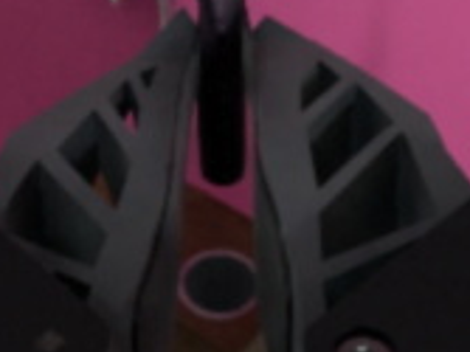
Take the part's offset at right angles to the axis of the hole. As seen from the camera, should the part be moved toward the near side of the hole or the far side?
near
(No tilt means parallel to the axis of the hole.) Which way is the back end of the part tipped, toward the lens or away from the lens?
Away from the lens
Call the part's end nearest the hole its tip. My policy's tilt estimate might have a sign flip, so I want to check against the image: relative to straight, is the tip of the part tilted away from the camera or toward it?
The tip is tilted toward the camera.
